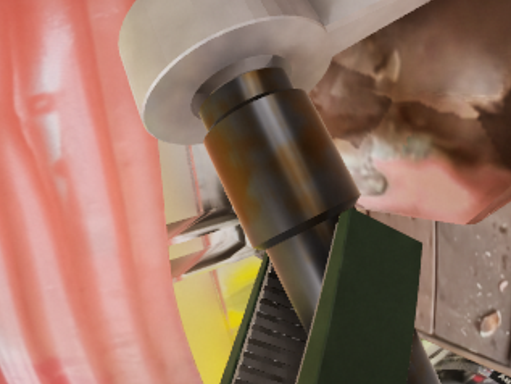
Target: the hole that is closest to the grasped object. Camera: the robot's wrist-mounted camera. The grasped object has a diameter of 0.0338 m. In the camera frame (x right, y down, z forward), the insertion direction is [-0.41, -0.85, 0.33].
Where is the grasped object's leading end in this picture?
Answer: (240, 89)

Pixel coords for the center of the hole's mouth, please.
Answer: (242, 90)

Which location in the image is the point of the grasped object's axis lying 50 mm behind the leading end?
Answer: (316, 241)

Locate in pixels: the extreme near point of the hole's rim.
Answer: (229, 64)

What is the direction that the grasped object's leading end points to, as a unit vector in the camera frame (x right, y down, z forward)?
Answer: [-0.44, -0.88, 0.21]

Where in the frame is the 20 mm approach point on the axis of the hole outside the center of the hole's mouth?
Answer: (268, 143)

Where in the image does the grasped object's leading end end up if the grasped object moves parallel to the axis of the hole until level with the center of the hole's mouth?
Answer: (237, 81)

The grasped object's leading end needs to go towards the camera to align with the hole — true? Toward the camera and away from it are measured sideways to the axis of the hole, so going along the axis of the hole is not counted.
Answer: no

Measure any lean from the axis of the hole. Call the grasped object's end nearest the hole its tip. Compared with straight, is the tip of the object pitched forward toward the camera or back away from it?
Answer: The tip is pitched forward toward the camera.

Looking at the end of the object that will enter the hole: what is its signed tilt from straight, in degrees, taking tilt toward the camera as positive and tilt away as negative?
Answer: 7°
